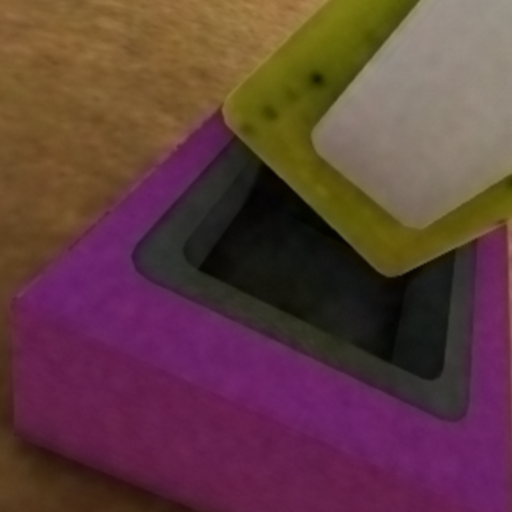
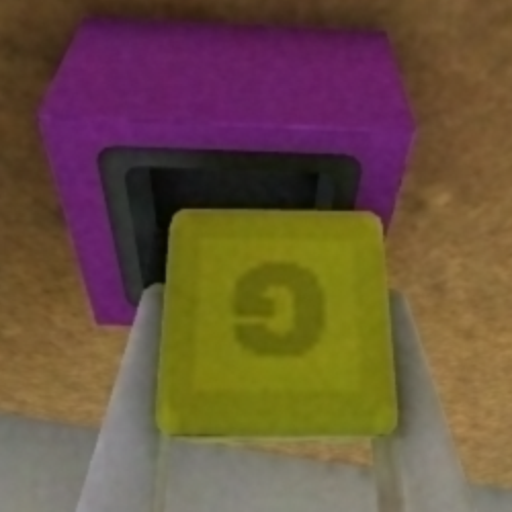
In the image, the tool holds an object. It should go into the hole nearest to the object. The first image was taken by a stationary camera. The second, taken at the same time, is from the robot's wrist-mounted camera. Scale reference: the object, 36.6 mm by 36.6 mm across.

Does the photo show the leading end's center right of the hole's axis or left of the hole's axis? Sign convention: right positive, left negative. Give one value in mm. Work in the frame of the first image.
-9
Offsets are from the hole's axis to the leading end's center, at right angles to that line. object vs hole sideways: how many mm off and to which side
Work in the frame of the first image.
9 mm, left
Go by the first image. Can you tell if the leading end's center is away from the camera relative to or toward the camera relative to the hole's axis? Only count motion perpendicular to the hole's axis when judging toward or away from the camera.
away
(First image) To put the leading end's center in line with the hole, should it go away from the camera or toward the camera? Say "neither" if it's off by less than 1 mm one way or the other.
toward
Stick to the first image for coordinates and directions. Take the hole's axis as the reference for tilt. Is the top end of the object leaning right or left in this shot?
Right.
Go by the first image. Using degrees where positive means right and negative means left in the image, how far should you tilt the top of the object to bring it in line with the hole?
-22°
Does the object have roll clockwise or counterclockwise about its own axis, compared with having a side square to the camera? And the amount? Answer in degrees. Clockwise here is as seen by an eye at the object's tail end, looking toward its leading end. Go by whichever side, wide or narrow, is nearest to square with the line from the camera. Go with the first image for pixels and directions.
counterclockwise, 15°
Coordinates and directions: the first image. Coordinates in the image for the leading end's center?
[335, 149]
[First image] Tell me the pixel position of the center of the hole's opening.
[348, 232]
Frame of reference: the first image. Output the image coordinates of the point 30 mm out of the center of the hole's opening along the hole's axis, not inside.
[441, 89]
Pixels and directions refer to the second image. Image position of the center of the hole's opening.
[230, 242]
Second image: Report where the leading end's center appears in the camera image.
[273, 242]
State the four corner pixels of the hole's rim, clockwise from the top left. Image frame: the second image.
[122, 165], [337, 173], [315, 301], [145, 297]
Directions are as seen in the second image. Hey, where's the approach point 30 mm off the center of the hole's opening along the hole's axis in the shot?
[223, 364]
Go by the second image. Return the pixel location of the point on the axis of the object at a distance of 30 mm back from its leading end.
[273, 400]
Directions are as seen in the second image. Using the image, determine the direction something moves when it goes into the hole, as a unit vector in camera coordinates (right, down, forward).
[-0.01, -0.71, 0.71]
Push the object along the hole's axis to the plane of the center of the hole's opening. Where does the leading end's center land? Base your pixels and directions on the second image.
[273, 215]
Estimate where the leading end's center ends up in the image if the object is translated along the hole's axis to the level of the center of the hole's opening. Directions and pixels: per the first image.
[318, 181]
